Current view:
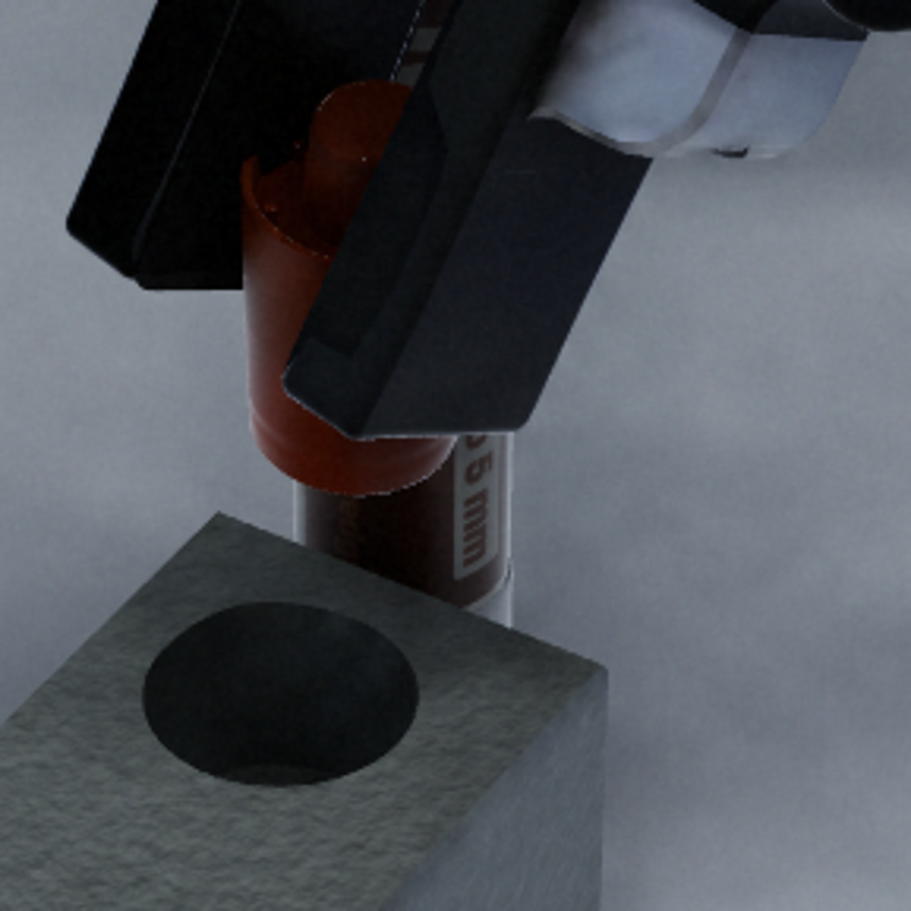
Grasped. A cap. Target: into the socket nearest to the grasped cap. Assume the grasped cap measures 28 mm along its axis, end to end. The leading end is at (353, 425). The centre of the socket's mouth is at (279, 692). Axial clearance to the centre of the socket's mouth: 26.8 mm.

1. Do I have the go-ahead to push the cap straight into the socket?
No. Swing the cap's top 3.6° left and 4.4° farther from the camera, pivoting on its leading end. Shift the cap 5.6 mm left and 2.0 mm farther from the camera. Then guide it straight in.
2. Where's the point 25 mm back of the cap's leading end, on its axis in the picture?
(375, 155)
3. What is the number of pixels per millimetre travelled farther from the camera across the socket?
8.8
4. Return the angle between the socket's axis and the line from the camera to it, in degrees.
49.1°
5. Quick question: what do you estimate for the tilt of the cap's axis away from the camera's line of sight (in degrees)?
47.4°
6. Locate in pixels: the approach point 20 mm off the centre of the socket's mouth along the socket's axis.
(276, 483)
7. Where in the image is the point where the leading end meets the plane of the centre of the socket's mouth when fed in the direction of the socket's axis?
(354, 709)
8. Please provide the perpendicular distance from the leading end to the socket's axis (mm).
5.9 mm
